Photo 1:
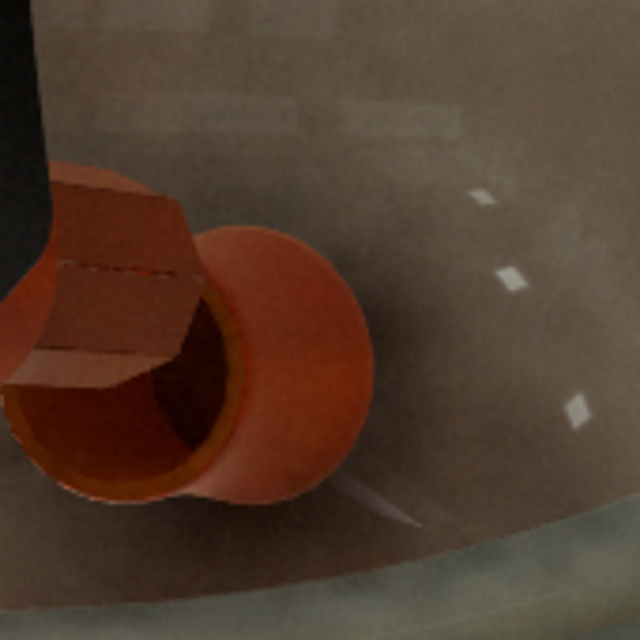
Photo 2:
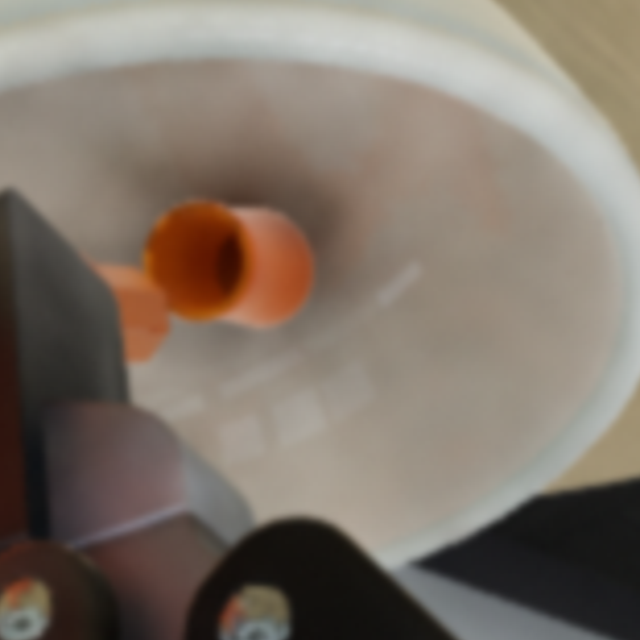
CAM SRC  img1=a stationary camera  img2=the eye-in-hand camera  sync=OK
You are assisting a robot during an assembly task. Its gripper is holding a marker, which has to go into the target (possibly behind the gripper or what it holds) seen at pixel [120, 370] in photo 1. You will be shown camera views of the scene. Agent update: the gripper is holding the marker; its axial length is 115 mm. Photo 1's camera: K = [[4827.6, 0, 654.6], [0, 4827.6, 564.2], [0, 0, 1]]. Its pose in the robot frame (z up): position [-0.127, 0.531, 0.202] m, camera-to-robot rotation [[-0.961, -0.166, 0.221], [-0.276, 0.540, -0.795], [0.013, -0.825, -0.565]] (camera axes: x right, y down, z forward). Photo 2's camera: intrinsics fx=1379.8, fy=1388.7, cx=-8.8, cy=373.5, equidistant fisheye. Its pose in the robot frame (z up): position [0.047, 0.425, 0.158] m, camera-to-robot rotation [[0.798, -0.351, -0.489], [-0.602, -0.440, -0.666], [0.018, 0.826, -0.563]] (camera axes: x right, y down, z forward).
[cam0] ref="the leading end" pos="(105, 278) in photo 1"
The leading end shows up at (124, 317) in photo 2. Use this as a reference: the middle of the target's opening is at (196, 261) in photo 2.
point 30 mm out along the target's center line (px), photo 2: (107, 251)
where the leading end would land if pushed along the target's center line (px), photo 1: (209, 280)
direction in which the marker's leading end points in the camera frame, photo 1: [0.29, -0.02, 0.96]
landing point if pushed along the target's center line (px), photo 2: (181, 317)
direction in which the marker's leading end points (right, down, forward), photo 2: [0.45, -0.03, 0.89]

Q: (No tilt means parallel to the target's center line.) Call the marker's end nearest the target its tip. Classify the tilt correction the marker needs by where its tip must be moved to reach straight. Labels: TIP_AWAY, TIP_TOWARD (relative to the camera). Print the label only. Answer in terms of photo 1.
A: TIP_AWAY

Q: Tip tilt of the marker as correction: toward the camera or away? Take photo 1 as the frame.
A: As correction, the tip should be tilted 4° away from the camera.

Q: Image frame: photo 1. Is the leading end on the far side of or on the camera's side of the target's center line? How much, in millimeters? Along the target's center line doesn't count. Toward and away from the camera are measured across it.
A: 6 mm to the camera's side

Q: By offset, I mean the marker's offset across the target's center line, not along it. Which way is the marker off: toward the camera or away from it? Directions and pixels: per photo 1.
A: Toward the camera, 6 mm.
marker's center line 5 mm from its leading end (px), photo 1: (72, 275)
